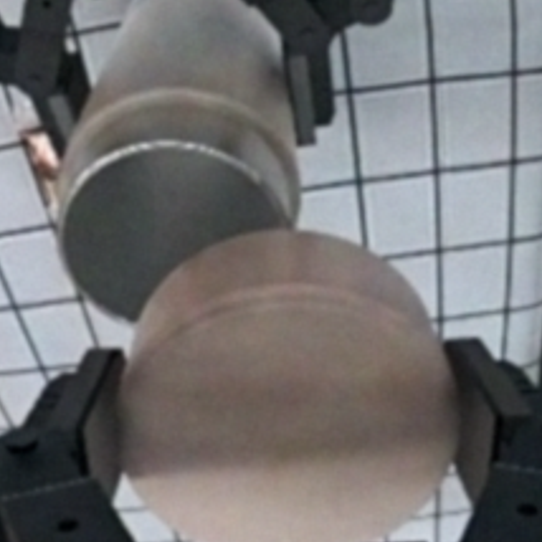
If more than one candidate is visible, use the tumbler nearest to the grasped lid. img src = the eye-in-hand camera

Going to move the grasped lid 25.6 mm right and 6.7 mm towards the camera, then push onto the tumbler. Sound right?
No. That move goes the wrong way. Swing the grasped lid's tail end 11° away from the camera, pivoting on its leading end. Move the grasped lid 25.6 mm left and 6.7 mm towards the camera. Then push it straight on.
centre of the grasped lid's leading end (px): (284, 370)
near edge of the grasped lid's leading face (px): (296, 228)
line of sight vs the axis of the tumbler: 36°
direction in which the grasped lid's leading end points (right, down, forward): [-0.01, -0.42, 0.91]
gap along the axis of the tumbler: 33.1 mm
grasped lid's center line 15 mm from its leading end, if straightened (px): (287, 424)
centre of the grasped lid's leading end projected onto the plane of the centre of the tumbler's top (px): (279, 274)
